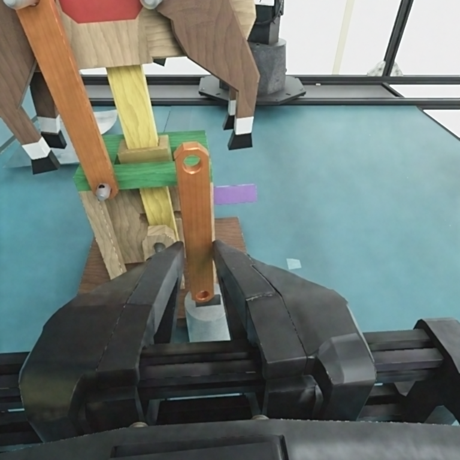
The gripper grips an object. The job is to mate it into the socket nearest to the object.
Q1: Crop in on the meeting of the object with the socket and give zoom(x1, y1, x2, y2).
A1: zoom(150, 230, 250, 330)
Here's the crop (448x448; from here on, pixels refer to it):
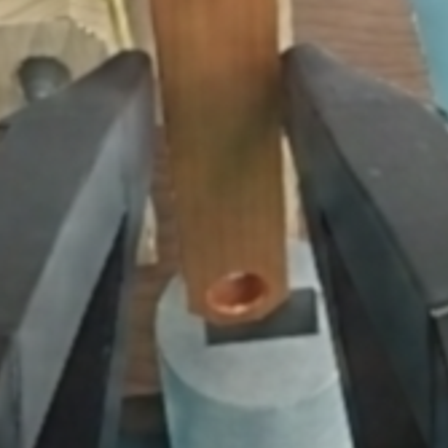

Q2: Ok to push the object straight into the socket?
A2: No. Roll the object 4.3° clockwise, as seen from its upper end. Shift the object 3.1 mm right. Then guide it straight in.

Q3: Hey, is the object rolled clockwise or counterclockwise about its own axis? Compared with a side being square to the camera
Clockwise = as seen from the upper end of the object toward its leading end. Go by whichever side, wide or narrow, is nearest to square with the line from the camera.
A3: Counterclockwise

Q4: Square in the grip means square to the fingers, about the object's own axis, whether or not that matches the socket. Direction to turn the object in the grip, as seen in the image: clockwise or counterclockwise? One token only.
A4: clockwise

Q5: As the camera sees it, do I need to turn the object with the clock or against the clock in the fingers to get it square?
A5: with

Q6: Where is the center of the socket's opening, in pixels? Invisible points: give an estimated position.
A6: [259, 316]

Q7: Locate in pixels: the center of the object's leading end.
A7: [237, 305]

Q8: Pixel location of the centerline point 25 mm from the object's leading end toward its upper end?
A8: [228, 189]

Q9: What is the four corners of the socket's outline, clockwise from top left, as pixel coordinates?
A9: [200, 297], [314, 286], [321, 334], [202, 347]

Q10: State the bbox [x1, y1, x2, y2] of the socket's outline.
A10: [200, 286, 321, 347]

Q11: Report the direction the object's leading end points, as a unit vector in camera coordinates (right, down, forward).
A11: [-0.01, 0.74, 0.67]

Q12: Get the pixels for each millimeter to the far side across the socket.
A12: 5.8

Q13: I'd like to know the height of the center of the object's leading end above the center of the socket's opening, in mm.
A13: 3.2

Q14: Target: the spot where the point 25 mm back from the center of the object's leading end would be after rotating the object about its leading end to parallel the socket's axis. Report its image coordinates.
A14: [227, 186]

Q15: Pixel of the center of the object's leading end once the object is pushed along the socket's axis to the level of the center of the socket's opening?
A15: [238, 319]
